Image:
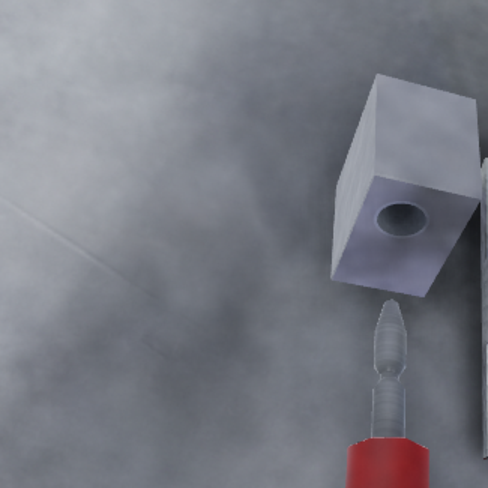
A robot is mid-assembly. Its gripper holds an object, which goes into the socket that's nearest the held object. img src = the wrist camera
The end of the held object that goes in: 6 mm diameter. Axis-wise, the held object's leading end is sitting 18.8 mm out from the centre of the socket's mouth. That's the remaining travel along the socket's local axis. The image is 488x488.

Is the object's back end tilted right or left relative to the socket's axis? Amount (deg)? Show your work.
Leading end at x=391, y=302
30 mm back along its center line: x=388, y=442
If it were straight, that would be at x=389, y=441
The difference has a component of 1.8 px left
At about 5.66 px/mm, that's 1.8 / 5.66 = 0.3 mm
Its back end leans asin(0.3 / 30) = 1° that way, so its leading end points right
So: left, 1 deg
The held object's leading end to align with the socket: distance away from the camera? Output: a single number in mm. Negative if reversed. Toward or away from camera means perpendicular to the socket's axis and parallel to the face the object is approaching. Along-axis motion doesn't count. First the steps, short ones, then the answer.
Leading end at x=391, y=302, socket at x=401, y=220
Gap along the axis ≈ 18.8 mm
Pushed straight in, it lands at x=391, y=228
Its miss has a component of 9.0 px farther from the camera
Scale that way ≈ 3.16 px/mm
Offset = 9.0 / 3.16 = 2.8 mm
So: -2.8
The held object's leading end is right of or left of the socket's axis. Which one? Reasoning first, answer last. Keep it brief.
Leading end at x=391, y=302, socket at x=401, y=220
Gap along the axis ≈ 18.8 mm
Pushed straight in, it lands at x=391, y=228
Its miss has a component of 9.6 px left
Scale that way ≈ 4.82 px/mm
Offset = 9.6 / 4.82 = 2.0 mm
So: left
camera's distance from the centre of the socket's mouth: 17.0 cm
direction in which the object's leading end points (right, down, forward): [0.00, -0.85, 0.53]
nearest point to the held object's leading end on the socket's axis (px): x=401, y=294
